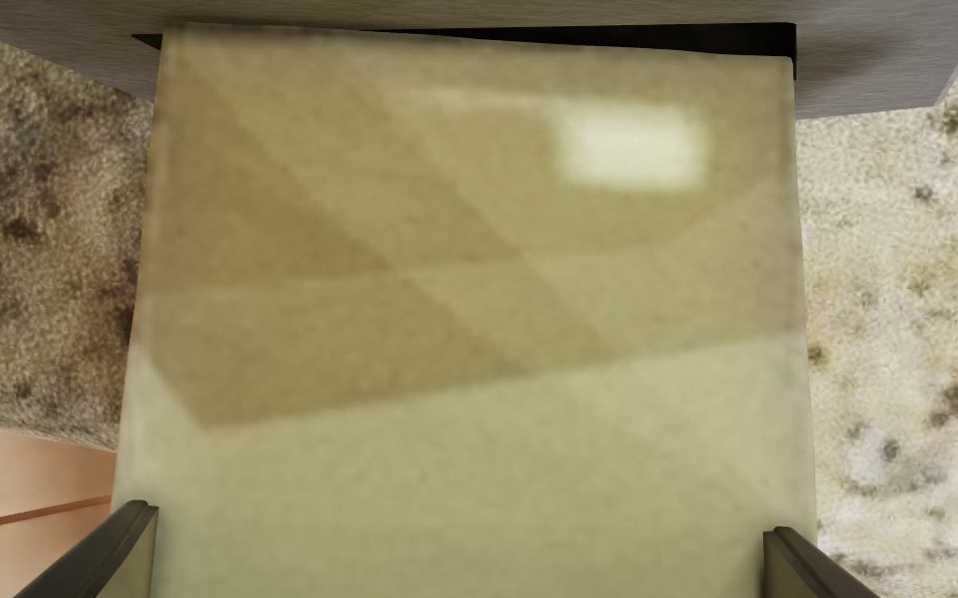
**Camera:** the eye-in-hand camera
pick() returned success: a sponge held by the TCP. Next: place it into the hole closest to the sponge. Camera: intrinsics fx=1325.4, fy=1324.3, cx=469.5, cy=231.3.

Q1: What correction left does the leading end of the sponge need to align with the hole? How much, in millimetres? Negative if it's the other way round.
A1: +0.3
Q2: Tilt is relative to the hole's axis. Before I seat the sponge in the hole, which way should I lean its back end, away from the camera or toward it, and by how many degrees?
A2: Away from the camera, by 13 degrees.
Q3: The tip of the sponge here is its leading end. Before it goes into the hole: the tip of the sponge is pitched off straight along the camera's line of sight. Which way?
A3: Away from the lens
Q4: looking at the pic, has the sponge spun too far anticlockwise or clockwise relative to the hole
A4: clockwise
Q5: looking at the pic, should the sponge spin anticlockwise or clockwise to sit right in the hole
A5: anticlockwise
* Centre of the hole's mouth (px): (473, 58)
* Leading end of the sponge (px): (475, 82)
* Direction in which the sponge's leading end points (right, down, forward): [0.03, -0.95, 0.31]
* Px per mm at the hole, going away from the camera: 1.9
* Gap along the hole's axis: 2.8 mm
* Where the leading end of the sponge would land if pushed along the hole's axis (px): (476, 58)
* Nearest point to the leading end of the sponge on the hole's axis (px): (472, 82)
